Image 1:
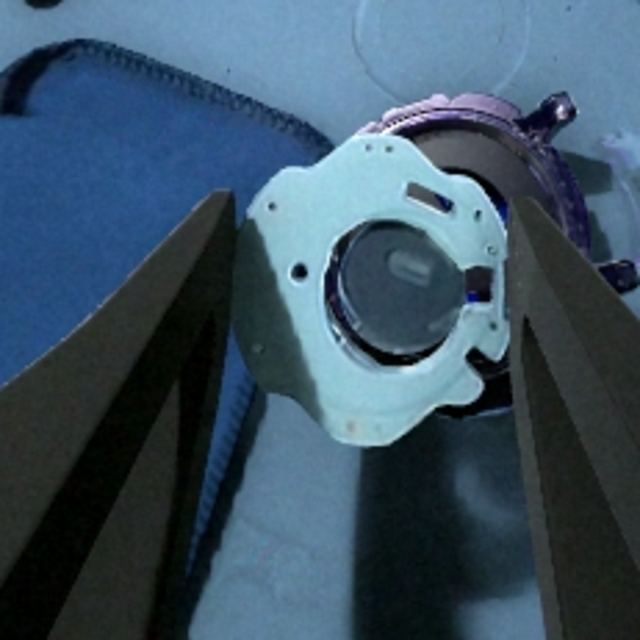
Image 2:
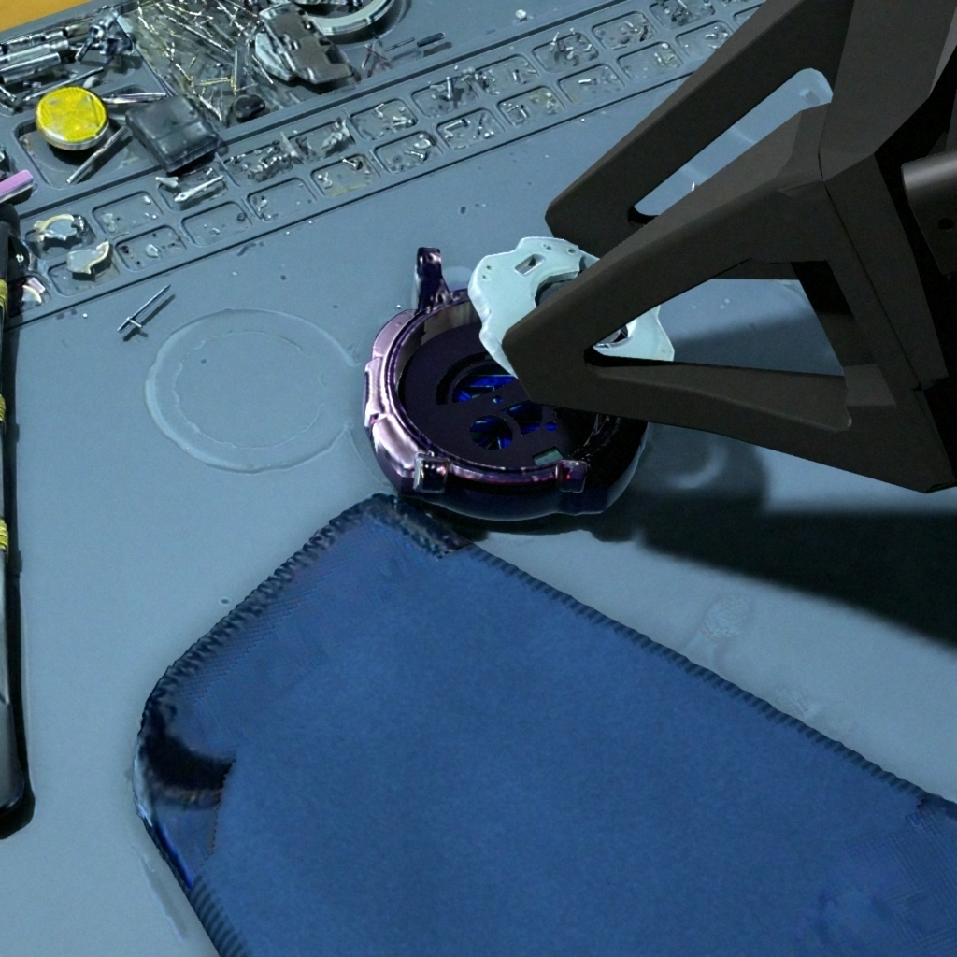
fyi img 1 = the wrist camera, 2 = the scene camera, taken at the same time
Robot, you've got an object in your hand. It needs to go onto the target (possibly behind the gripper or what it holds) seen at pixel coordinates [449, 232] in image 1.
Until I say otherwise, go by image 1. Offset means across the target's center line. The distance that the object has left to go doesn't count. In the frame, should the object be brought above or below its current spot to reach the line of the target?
Above
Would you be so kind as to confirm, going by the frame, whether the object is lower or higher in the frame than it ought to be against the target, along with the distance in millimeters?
Lower, 11 mm
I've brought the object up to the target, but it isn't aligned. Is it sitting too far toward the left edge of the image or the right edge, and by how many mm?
The left edge, 7 mm
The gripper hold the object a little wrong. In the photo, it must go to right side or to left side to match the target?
Right side
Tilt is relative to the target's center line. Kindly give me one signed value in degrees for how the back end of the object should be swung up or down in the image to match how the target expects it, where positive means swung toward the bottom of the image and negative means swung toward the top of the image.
-14°
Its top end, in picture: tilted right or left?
right
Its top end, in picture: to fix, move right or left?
left
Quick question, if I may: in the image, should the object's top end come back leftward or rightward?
It should come back 9° leftward.
